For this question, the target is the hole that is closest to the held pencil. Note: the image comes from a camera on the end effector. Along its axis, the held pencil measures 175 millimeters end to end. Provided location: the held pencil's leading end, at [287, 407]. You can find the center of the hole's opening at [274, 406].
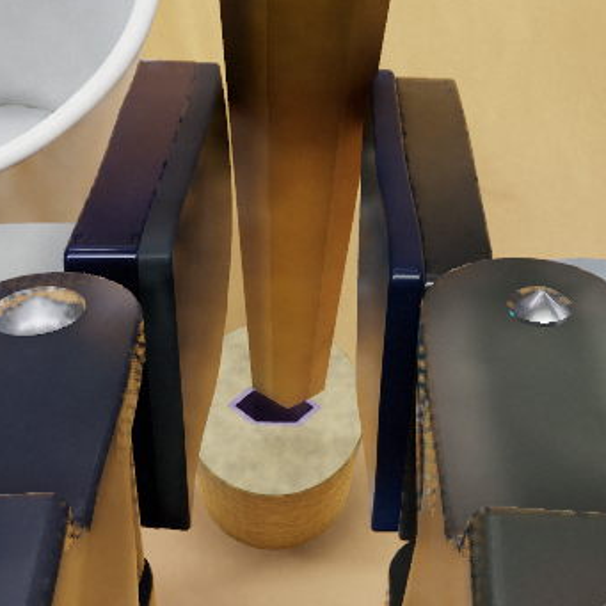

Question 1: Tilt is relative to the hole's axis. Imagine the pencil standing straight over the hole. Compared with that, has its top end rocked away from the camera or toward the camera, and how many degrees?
Toward the camera, 5.6 degrees.
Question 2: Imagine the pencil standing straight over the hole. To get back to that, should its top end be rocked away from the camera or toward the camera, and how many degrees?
Away from the camera, 5.6 degrees.
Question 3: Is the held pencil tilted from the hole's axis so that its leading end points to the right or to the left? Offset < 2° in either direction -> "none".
none
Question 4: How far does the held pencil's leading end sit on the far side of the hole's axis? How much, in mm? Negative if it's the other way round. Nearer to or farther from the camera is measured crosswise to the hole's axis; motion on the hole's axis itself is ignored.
-3.2
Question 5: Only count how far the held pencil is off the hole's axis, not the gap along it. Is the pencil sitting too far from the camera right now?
No
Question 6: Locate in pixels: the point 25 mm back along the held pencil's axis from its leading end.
[288, 376]
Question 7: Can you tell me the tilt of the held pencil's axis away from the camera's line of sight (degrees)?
11.6°
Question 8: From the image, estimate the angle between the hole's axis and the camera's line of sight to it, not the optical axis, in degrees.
17.3°
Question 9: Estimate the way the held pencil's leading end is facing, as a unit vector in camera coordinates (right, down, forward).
[-0.01, 0.18, 0.98]
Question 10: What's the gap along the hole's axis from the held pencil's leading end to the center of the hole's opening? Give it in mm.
10.1 mm
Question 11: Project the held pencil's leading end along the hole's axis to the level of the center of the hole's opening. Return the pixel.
[287, 423]
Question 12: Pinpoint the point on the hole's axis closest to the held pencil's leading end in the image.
[274, 390]
